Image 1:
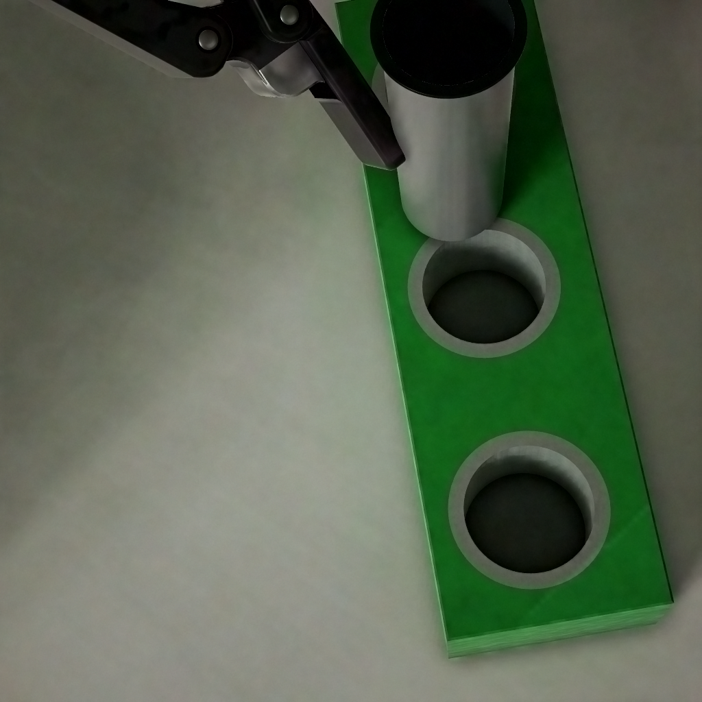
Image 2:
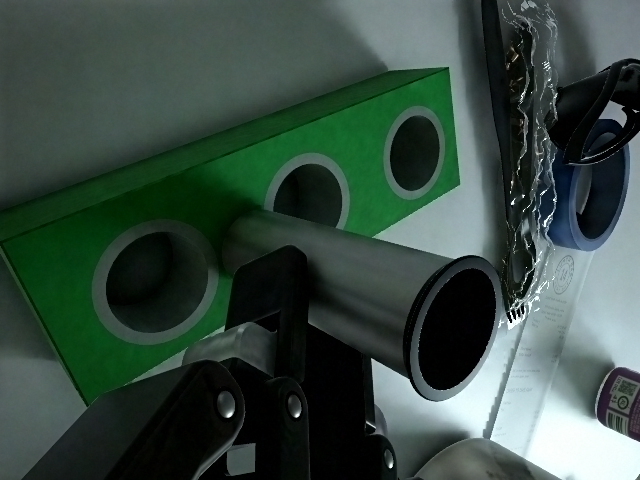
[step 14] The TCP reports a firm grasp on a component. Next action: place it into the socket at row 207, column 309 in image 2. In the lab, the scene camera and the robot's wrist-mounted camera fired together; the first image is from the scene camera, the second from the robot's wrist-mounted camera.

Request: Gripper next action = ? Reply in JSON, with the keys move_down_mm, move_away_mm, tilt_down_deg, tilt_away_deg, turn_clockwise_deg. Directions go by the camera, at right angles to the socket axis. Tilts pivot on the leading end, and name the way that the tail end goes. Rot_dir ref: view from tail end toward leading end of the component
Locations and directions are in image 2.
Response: {"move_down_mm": -19.2, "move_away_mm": 18.0, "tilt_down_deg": 0, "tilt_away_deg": 0, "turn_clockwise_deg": 0}
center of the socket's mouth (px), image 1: x=483, y=285
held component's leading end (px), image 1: x=451, y=195
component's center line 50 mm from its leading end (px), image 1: x=449, y=102
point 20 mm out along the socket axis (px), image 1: x=484, y=255
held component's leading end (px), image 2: x=256, y=247
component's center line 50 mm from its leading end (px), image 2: x=358, y=289
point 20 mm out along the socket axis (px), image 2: x=346, y=216
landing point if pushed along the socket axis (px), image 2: x=253, y=246
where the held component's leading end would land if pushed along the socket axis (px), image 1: x=451, y=198
